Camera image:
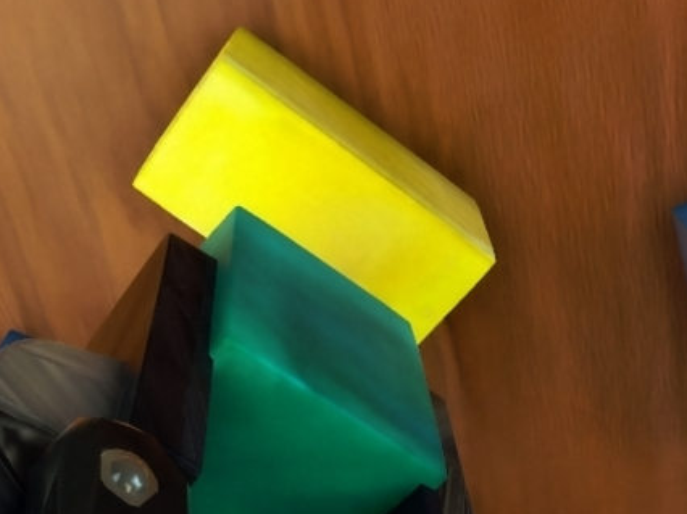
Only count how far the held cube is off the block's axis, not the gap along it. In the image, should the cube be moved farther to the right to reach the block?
Yes
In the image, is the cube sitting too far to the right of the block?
No
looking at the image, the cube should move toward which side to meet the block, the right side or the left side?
the right side
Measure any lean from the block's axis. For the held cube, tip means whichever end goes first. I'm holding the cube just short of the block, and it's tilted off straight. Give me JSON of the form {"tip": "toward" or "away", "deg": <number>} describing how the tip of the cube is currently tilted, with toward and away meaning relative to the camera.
{"tip": "toward", "deg": 4}
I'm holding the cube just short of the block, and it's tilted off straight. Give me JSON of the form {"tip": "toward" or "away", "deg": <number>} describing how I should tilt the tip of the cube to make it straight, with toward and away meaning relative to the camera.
{"tip": "away", "deg": 4}
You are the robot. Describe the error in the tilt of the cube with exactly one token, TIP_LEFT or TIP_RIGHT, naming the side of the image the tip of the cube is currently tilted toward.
TIP_LEFT
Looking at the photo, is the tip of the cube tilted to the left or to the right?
To the left.
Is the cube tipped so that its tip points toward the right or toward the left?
Its tip points toward the left.
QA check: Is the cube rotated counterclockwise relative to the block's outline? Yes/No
No
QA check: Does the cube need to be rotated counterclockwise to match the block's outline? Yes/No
Yes
